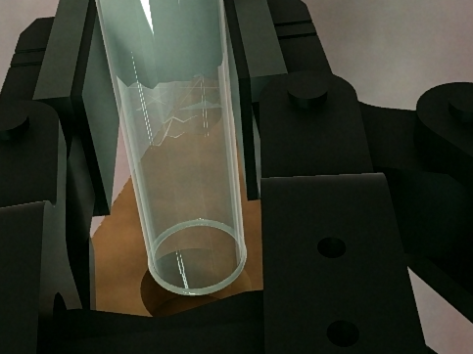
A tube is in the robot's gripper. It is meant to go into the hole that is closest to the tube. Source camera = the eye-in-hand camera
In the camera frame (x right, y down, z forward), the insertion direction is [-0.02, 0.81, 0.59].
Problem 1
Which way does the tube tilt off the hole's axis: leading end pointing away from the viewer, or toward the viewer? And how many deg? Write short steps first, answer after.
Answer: If it were straight, the tube would be seen about 45° from end-on
It's seen about 43° from end-on
Its rear end leans 45 - 43 = 2° toward the viewer, so its leading end points away from the viewer
Answer: 2 deg away
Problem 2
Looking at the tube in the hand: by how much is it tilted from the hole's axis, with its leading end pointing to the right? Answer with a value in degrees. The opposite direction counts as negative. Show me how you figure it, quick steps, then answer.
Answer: Leading end at [197, 258]
50 mm back along its center line: [168, 55]
If it were straight, that would be at [201, 49]
The difference has a component of 33.1 px to the left
At about 5.88 px/mm, that's 33.1 / 5.88 = 5.6 mm
Its rear end leans asin(5.6 / 50) = 6° that way, so its leading end points to the right
Answer: 6
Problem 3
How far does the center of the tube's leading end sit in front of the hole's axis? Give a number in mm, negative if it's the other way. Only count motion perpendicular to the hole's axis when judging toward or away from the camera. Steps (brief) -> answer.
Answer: Leading end at [197, 258], hole at [196, 287]
Gap along the axis ≈ 6.9 mm
Pushed straight in, it lands at [197, 280]
Its miss has a component of 6.8 px away from the viewer
Scale that way ≈ 3.47 px/mm
Offset = 6.8 / 3.47 = 2.0 mm
Answer: -2.0
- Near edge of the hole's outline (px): [195, 332]
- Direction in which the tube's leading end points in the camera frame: [0.09, 0.79, 0.61]
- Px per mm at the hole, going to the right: 4.7
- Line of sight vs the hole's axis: 42 deg
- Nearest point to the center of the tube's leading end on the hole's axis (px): [196, 264]
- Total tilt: 7 deg
